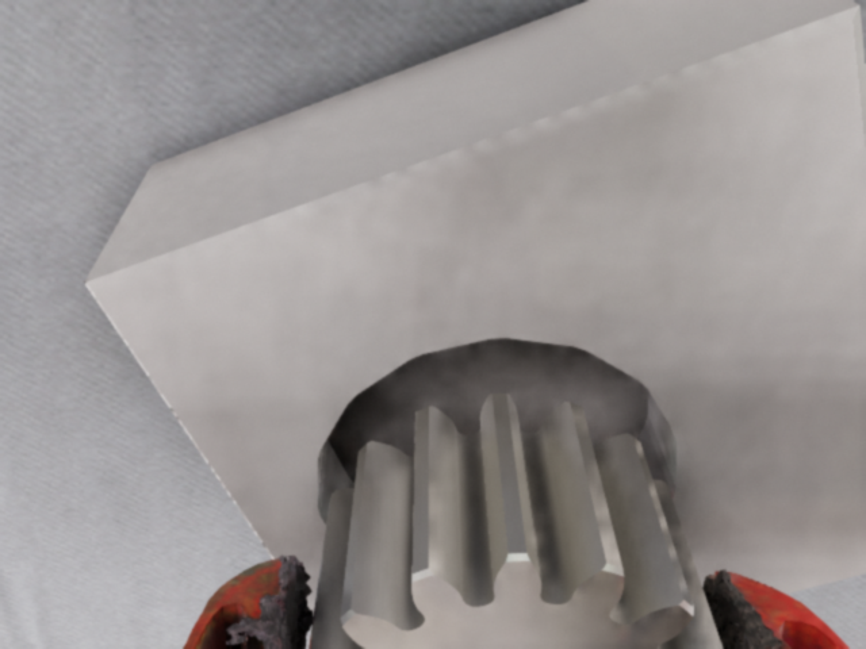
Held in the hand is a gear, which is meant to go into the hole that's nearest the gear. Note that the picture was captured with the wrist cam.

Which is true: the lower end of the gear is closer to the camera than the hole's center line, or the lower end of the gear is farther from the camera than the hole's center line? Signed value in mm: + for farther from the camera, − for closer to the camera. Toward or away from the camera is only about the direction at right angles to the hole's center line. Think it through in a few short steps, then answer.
Leading end at x=498, y=531, hole at x=497, y=488
Gap along the axis ≈ 5.2 mm
Pushed straight in, it lands at x=494, y=501
Its miss has a component of 12.5 px farther from the camera
Scale that way ≈ 5.68 px/mm
Offset = 12.5 / 5.68 = 2.2 mm
So: +2.2
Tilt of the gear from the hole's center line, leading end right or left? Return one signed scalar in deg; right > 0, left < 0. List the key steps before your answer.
Leading end at x=498, y=531
10 mm back along its center line: x=504, y=593
If it were straight, that would be at x=507, y=595
The difference has a component of 2.6 px left
At about 8.74 px/mm, that's 2.6 / 8.74 = 0.3 mm
Its rear end leans asin(0.3 / 10) = 2° that way, so its leading end points right
So: +2
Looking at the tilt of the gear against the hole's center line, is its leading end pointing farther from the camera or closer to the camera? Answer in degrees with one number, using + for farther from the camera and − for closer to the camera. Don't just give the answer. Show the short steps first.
If it were straight, the gear would be seen about 47° from end-on
It's seen about 44° from end-on
Its rear end leans 47 - 44 = 3° closer to the camera, so its leading end points farther from the camera
So: +3
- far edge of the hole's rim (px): x=513, y=606
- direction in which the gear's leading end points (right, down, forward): [0.00, -0.51, 0.86]
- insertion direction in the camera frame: [-0.04, -0.55, 0.84]
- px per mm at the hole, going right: 7.9
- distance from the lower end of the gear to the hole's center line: 2.3 mm
